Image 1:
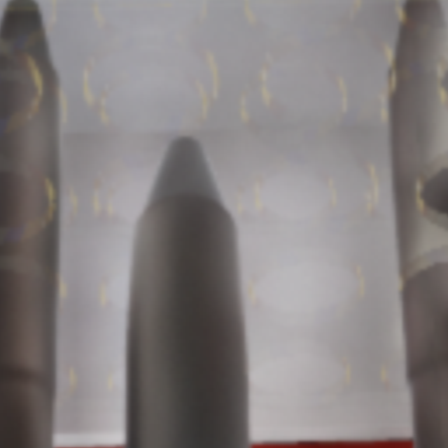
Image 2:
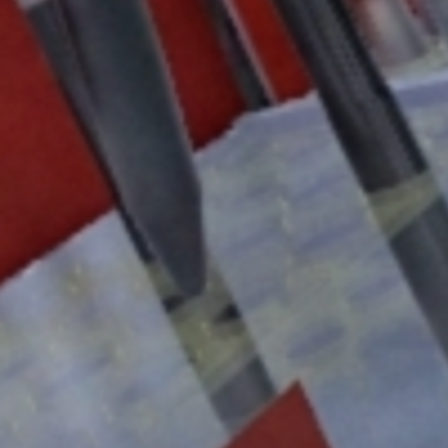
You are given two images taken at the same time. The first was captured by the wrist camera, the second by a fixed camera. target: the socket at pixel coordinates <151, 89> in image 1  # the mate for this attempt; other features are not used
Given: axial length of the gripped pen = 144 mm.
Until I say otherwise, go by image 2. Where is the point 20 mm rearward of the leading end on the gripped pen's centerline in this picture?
[150, 153]

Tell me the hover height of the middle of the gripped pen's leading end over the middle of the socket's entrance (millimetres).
3 mm

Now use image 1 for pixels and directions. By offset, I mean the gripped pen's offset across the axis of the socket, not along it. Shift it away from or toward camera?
Toward

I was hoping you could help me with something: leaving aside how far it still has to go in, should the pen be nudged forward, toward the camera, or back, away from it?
forward

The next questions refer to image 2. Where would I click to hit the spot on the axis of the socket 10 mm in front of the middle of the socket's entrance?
[213, 228]

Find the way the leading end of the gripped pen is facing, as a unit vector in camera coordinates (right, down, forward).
[0.29, 0.94, 0.18]

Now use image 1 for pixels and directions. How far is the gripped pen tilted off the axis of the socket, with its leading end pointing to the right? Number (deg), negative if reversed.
1

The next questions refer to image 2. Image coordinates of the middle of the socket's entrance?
[245, 298]

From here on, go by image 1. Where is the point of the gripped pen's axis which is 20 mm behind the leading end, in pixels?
[185, 286]

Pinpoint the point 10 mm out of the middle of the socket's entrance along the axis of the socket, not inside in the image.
[152, 169]

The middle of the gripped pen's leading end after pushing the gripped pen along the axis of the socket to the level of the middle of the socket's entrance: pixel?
[183, 125]

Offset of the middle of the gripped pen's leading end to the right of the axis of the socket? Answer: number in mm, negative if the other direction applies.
3

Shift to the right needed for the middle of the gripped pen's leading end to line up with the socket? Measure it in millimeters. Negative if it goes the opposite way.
-3

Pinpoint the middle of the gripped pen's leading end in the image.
[184, 145]

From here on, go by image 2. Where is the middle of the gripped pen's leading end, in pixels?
[195, 293]

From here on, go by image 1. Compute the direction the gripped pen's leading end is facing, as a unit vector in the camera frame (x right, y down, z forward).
[0.00, -0.79, 0.61]

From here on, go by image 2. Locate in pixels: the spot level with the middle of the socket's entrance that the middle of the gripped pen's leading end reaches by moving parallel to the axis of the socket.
[203, 311]

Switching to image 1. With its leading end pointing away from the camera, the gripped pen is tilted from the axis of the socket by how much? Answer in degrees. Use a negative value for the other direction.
10

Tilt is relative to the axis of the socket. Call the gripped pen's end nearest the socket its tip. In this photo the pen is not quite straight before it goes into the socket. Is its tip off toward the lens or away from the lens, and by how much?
Away from the lens, 10°

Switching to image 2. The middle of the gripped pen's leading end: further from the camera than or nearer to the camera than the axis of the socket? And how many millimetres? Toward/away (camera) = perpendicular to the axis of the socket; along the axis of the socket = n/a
Further, 3 mm
